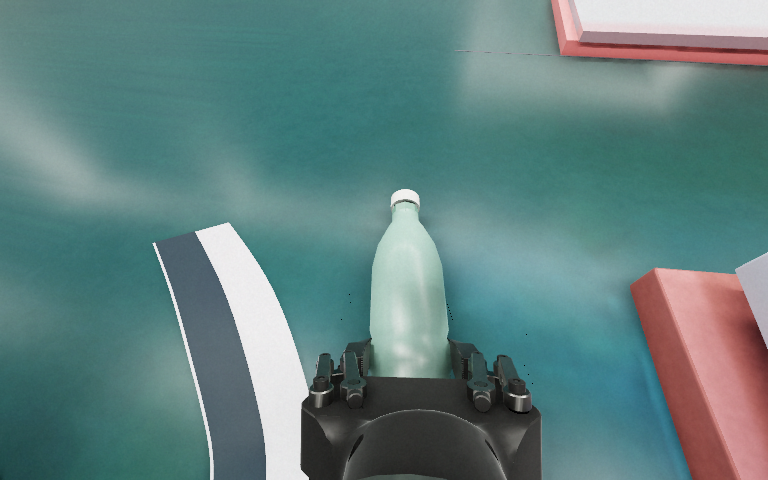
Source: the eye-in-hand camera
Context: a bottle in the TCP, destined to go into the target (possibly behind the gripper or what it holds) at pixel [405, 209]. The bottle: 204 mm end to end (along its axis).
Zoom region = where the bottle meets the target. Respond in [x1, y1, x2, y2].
[300, 120, 470, 290]
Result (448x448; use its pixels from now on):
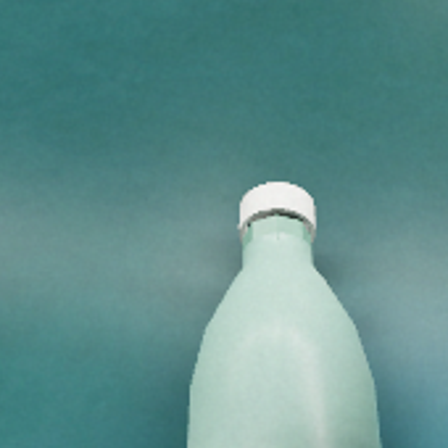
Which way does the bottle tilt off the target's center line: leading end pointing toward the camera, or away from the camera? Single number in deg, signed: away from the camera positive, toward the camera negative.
-4
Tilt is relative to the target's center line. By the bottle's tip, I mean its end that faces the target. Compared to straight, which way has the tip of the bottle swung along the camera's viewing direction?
Toward the camera
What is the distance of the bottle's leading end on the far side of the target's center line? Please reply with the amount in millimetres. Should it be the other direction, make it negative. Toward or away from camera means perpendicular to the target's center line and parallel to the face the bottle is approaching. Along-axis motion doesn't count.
-15
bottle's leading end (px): (276, 236)
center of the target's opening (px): (277, 234)
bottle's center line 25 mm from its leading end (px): (278, 292)
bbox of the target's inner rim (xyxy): [244, 212, 309, 255]
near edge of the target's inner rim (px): (277, 211)
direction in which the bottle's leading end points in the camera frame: [0.01, -0.85, 0.52]
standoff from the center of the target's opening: 15 mm
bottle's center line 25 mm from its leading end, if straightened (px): (276, 289)
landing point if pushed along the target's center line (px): (276, 207)
